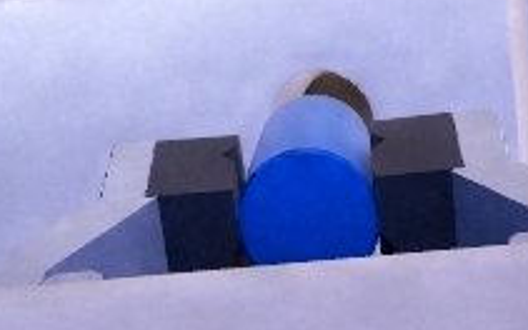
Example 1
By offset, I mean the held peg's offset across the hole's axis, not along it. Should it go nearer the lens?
No
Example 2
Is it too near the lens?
Yes
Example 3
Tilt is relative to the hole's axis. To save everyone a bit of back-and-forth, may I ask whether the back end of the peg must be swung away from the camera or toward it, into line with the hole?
Away
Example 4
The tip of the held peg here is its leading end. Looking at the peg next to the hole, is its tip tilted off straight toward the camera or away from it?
Its tip is tilted off away from the camera.
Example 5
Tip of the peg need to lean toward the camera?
Yes
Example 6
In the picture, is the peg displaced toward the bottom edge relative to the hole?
Yes
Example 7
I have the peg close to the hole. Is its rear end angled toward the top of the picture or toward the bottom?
Bottom
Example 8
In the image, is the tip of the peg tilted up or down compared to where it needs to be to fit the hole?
up
